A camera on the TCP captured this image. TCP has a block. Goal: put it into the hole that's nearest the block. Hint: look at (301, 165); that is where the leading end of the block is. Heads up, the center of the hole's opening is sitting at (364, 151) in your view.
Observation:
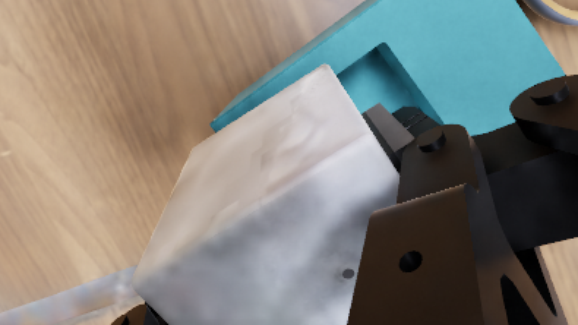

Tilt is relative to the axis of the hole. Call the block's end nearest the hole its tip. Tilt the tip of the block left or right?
Right
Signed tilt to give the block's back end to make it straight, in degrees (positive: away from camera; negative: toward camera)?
-8°
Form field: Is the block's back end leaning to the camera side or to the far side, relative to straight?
The back end leans 8° to the far side.
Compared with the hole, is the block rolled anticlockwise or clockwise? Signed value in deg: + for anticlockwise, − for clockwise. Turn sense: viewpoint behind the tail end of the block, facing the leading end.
-4
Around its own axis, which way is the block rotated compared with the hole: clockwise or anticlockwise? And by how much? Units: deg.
4° clockwise
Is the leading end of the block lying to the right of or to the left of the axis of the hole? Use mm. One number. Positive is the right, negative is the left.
-23.1
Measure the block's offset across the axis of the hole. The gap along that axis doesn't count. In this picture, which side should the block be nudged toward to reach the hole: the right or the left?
It should be nudged toward the right.
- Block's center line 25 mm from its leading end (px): (308, 213)
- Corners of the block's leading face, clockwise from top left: (190, 147), (326, 60), (404, 181), (279, 255)
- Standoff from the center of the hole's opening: 6.5 mm
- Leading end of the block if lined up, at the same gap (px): (367, 158)
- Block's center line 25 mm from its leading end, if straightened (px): (299, 202)
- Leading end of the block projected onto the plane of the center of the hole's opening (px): (301, 157)
